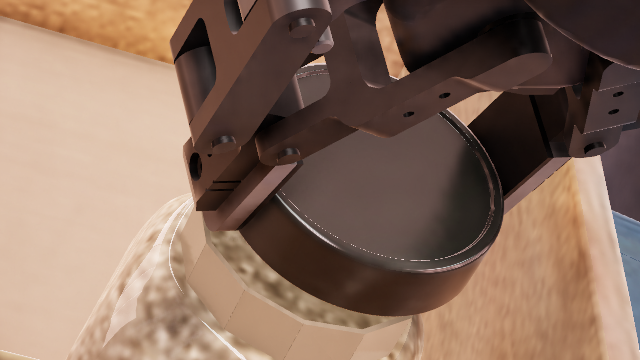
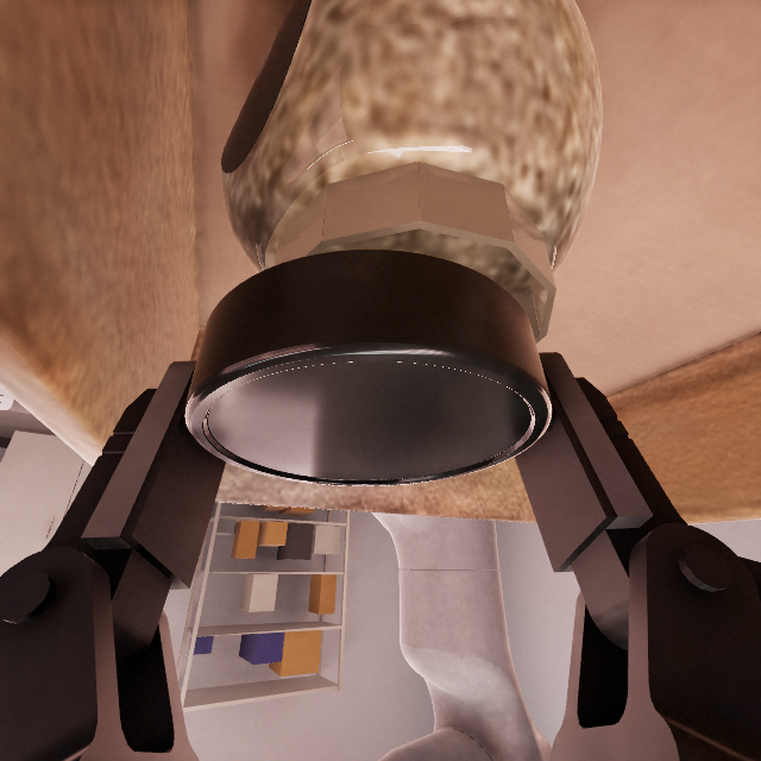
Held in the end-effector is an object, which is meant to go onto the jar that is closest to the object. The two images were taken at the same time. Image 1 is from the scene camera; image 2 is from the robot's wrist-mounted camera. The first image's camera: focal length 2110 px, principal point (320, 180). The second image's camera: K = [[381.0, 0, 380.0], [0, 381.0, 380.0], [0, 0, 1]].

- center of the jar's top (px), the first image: (315, 239)
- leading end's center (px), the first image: (350, 208)
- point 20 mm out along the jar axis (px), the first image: (348, 179)
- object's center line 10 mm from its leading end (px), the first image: (366, 180)
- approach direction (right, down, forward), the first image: [-0.37, 0.71, 0.60]
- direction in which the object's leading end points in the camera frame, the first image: [-0.36, 0.66, 0.65]
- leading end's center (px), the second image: (370, 369)
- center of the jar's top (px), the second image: (408, 334)
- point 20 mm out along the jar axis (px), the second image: (410, 423)
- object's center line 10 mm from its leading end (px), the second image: (370, 412)
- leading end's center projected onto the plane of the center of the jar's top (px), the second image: (371, 341)
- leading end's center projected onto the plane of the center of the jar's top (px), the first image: (339, 229)
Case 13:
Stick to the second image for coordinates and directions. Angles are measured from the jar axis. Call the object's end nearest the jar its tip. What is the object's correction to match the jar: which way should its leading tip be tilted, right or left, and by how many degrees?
Right, 2 degrees
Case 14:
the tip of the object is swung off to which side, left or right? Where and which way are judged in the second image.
left
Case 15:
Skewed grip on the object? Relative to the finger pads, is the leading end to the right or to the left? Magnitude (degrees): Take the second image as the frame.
right, 1°
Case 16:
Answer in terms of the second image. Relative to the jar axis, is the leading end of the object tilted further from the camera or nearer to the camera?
further
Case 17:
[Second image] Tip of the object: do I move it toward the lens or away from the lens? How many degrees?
Toward the lens, 3°
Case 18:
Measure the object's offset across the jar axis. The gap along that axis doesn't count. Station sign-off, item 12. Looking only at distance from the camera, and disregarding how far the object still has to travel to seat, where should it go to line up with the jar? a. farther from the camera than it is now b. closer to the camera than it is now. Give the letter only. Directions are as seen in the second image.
b
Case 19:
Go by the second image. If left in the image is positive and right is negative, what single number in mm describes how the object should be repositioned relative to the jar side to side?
-8.0 mm
